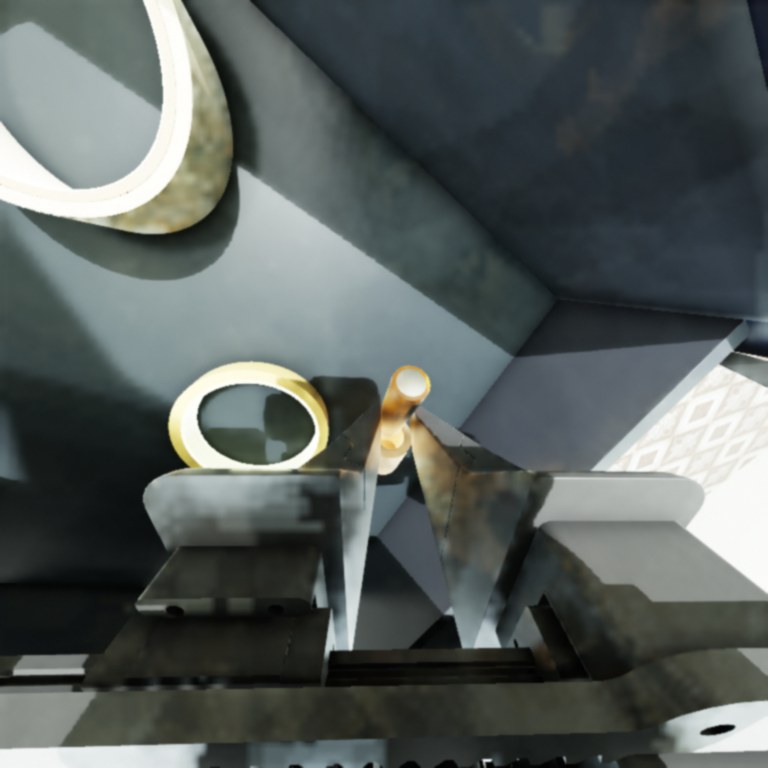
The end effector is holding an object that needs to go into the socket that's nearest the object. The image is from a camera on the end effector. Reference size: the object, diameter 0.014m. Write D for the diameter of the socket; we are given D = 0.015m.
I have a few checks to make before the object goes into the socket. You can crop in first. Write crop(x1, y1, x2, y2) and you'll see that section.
crop(340, 380, 440, 480)
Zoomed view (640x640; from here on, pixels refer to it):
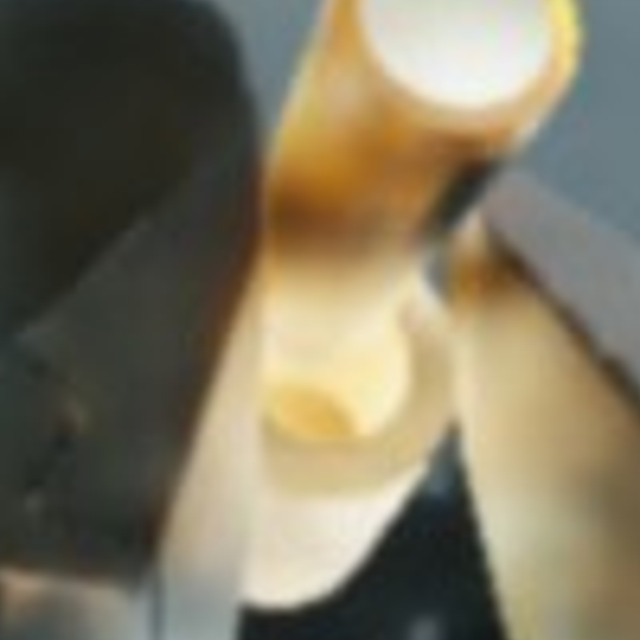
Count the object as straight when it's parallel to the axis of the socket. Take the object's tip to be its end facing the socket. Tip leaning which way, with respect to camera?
Away from the camera.
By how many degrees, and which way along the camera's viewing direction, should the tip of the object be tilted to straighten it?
3.4° toward the camera
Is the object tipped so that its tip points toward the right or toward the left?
Its tip points toward the left.
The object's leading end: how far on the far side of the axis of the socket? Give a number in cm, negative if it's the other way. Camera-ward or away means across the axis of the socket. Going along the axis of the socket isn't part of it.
0.2
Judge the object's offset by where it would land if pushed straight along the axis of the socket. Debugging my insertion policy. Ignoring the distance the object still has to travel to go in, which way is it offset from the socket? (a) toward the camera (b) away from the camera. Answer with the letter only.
b
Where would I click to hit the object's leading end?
[310, 281]
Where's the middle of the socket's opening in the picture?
[327, 359]
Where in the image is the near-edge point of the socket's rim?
[299, 438]
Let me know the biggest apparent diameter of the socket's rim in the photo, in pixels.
169
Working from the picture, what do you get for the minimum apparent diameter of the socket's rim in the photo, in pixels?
159
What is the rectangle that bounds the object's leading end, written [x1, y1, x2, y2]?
[229, 204, 390, 362]
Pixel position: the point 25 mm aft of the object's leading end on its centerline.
[367, 177]
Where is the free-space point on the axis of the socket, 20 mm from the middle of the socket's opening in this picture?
[359, 277]
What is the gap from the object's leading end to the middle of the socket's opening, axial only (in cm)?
1.0
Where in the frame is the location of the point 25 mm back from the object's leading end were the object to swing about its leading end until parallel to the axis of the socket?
[351, 151]
